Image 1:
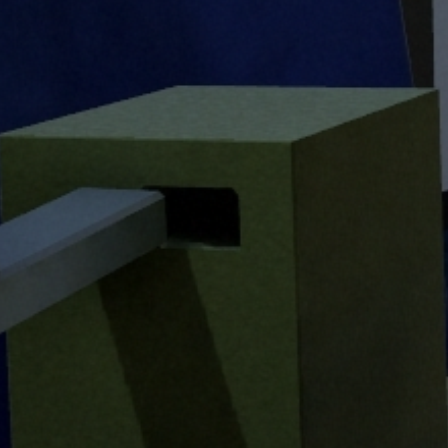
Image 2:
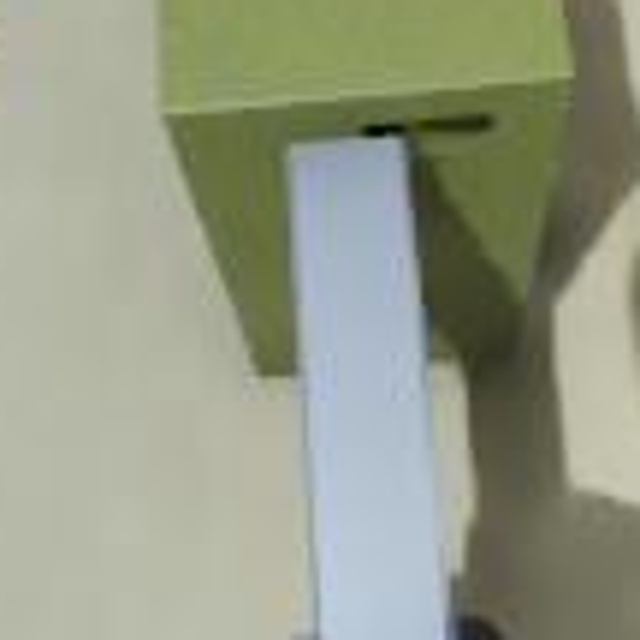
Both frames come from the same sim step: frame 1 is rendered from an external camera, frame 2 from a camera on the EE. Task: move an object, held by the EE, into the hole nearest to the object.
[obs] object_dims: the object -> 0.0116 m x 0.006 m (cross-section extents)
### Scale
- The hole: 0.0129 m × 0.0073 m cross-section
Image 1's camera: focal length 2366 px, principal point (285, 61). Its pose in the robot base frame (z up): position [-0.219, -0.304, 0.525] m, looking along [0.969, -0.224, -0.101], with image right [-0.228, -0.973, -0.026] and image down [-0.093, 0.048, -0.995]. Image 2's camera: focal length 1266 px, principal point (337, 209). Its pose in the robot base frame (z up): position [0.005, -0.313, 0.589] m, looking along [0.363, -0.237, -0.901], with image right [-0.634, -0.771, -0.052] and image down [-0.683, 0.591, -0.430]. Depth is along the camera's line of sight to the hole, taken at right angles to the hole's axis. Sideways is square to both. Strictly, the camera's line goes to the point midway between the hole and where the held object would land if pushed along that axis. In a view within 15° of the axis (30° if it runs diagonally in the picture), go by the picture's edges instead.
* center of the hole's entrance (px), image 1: (188, 217)
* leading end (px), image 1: (121, 214)
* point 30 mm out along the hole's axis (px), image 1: (70, 264)
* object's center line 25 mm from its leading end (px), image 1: (18, 265)
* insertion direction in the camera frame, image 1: [0.38, -0.10, 0.92]
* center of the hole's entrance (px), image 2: (428, 138)
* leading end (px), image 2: (346, 152)
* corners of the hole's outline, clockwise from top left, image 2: (362, 126), (495, 113), (492, 149), (365, 161)
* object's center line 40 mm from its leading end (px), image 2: (379, 575)
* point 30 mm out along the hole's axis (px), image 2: (463, 436)
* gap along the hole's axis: 1.0 mm
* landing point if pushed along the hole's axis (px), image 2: (345, 144)
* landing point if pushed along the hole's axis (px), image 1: (124, 212)
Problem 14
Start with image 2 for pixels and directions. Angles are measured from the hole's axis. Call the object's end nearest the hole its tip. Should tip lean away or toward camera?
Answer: away
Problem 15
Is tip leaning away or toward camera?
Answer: toward
